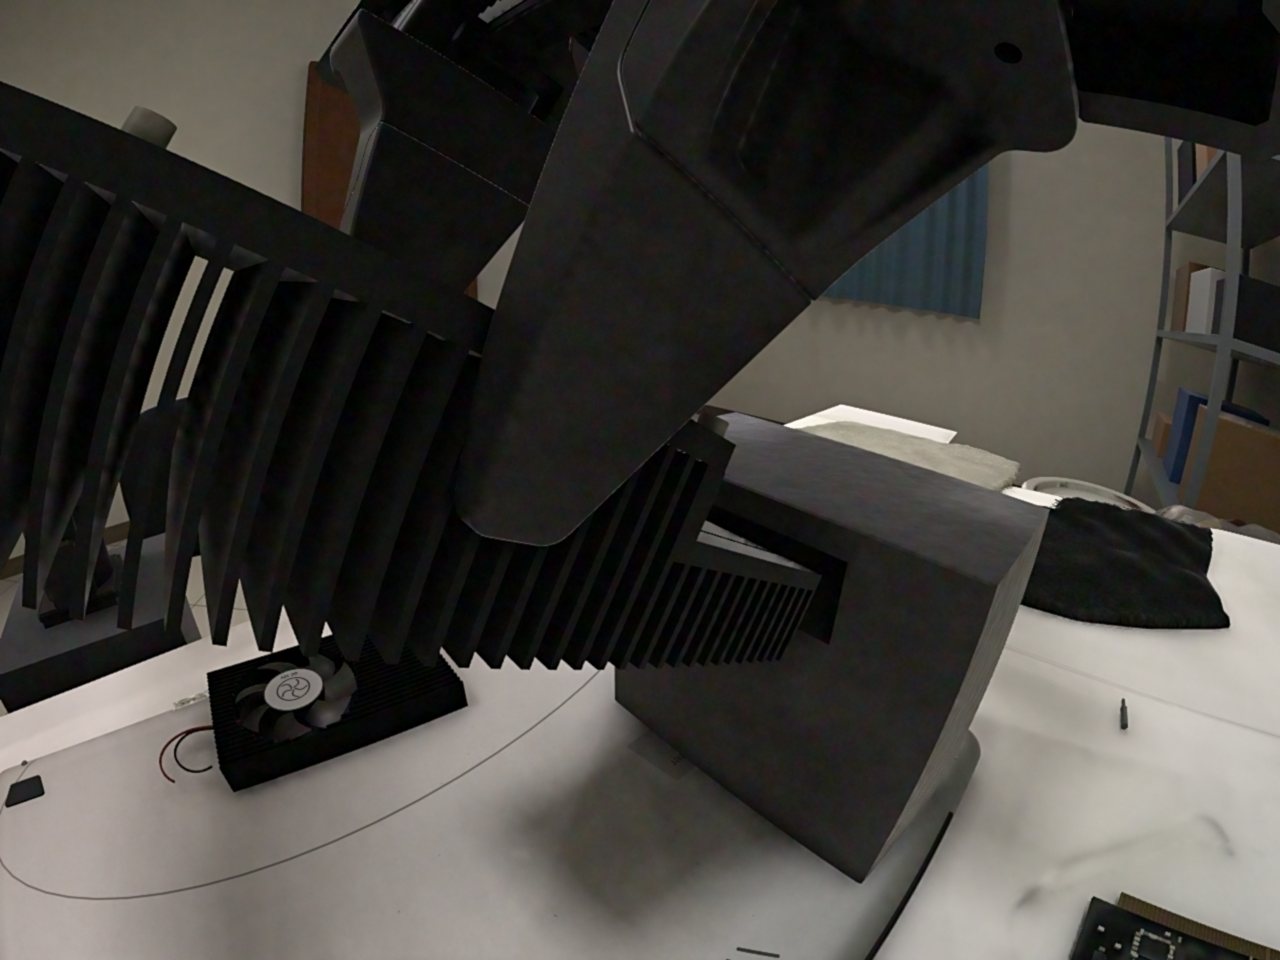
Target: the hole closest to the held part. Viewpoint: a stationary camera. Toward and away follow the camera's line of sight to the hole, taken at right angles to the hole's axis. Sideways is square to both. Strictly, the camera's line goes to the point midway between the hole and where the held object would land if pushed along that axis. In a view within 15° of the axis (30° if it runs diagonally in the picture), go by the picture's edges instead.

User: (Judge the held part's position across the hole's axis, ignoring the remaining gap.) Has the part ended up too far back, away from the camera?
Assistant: Yes

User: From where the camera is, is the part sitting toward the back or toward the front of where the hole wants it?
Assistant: back

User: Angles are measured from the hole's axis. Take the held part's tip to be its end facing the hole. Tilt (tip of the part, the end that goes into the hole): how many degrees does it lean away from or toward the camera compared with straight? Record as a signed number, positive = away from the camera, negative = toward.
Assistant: 22°

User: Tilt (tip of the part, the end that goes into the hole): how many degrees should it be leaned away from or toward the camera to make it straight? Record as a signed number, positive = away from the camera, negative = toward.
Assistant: -22°

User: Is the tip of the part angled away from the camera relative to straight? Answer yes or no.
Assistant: yes

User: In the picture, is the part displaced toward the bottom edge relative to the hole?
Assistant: No

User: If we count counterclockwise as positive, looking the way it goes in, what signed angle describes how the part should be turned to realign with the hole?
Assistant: 2°

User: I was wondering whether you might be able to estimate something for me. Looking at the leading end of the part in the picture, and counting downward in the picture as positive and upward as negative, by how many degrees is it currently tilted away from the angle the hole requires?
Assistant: +19°

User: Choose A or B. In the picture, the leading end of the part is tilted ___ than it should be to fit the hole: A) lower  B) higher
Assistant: A

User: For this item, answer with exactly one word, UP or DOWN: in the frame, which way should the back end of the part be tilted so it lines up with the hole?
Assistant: DOWN
